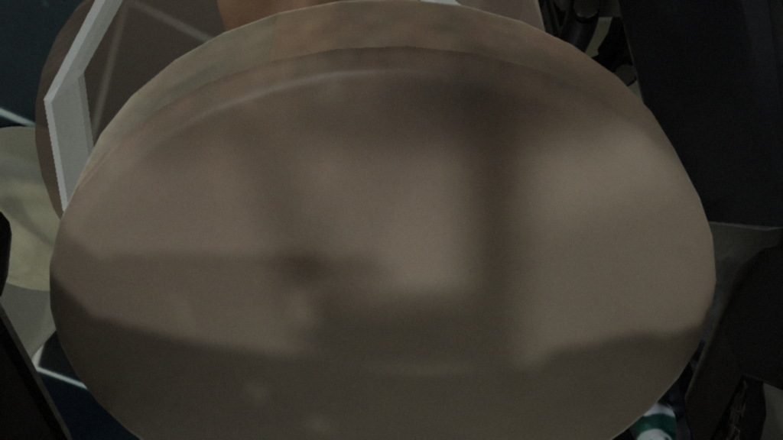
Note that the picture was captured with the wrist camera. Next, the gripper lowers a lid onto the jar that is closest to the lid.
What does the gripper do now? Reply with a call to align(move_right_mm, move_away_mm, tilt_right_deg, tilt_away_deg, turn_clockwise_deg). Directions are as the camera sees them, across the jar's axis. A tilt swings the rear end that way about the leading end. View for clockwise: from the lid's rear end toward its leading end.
align(-19.8, -0.5, -8, -4, 0)
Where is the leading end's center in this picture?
(384, 274)
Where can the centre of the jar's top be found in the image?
(295, 197)
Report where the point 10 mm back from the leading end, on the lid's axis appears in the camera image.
(385, 315)
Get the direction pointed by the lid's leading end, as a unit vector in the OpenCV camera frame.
[-0.03, -0.65, 0.76]
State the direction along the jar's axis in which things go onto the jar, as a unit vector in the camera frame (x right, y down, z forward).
[0.09, -0.58, 0.81]
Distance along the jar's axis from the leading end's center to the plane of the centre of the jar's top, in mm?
16 mm
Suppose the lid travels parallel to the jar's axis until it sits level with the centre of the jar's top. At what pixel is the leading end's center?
(391, 223)
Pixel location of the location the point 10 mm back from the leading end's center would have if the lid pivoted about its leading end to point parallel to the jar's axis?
(378, 311)
